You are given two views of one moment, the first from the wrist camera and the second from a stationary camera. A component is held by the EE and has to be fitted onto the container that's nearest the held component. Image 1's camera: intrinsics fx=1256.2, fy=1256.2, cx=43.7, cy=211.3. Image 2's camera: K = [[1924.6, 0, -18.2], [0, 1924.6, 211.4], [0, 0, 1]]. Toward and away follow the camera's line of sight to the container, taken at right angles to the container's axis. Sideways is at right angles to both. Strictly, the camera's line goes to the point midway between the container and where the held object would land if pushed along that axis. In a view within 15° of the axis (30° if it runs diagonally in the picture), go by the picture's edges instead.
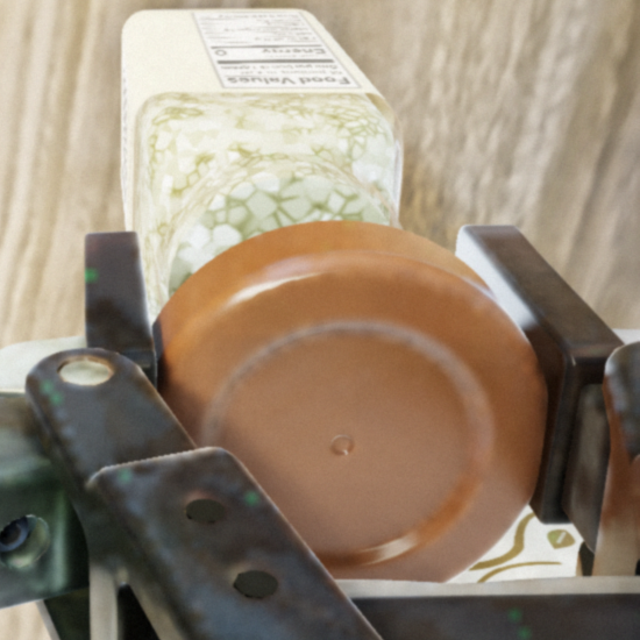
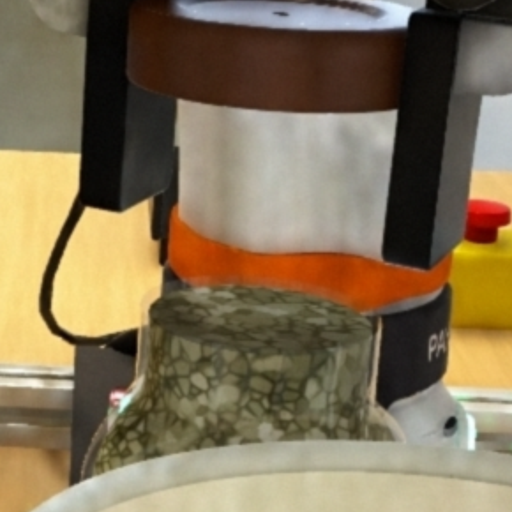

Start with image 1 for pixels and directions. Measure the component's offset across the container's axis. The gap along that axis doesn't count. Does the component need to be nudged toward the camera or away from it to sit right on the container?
Away from it
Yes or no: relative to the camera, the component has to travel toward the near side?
No
